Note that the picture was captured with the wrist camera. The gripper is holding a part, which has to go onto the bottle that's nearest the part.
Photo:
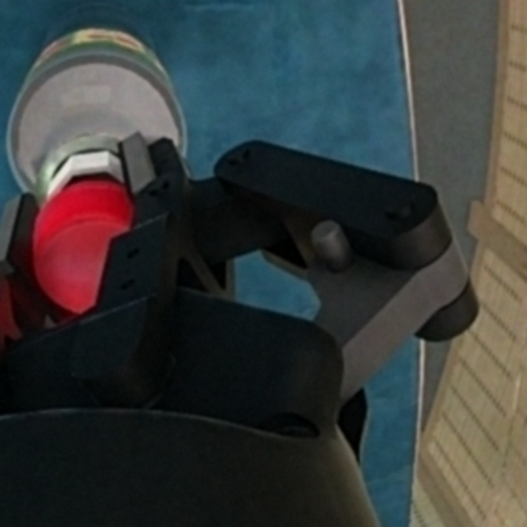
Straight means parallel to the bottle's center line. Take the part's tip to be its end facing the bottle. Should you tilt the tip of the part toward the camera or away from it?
away
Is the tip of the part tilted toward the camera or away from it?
toward
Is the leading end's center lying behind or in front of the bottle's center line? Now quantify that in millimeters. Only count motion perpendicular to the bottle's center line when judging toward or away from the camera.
behind, 5 mm
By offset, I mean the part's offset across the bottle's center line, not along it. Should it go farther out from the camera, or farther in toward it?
Farther in toward the camera, 5 mm.
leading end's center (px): (95, 235)
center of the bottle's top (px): (95, 210)
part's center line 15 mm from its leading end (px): (96, 266)
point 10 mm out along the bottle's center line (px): (94, 225)
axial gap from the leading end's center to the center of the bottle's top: 5 mm
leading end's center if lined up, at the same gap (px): (95, 218)
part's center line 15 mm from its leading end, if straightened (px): (95, 260)
